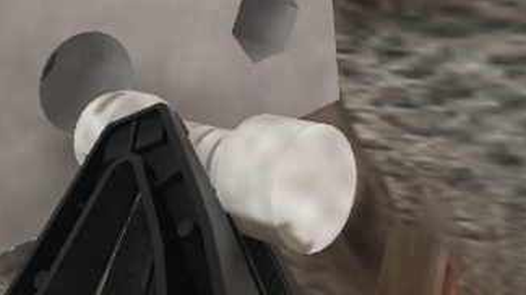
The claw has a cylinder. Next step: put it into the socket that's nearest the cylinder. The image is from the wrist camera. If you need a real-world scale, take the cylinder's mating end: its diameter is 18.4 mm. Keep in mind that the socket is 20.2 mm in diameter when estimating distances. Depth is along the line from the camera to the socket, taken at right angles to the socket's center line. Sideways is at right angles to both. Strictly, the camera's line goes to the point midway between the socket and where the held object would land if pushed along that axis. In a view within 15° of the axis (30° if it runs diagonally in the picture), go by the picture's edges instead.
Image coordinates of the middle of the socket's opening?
(88, 83)
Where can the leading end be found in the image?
(109, 136)
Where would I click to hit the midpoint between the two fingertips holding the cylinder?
(162, 153)
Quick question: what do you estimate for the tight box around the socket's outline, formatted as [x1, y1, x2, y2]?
[39, 31, 133, 135]
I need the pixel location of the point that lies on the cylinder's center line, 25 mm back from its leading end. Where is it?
(195, 157)
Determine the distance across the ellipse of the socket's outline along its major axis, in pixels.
108
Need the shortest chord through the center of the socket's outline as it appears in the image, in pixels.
90
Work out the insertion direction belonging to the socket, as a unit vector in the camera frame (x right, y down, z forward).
[-0.61, -0.15, 0.77]
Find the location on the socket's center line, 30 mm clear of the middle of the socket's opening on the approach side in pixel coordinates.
(178, 125)
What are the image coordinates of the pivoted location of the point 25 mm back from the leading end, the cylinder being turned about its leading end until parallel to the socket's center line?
(185, 176)
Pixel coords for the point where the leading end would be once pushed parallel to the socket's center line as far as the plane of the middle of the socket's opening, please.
(102, 132)
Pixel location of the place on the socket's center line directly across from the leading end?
(95, 86)
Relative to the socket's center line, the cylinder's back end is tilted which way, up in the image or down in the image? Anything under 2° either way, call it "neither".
up
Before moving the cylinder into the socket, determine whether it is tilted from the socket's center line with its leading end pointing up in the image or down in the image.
down
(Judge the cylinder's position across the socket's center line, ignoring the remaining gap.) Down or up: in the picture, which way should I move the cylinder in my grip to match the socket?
up
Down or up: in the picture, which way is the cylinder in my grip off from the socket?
down
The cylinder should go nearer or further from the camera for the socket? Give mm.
Nearer, 8.2 mm.
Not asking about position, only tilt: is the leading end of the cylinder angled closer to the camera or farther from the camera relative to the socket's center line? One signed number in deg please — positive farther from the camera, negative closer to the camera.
-1
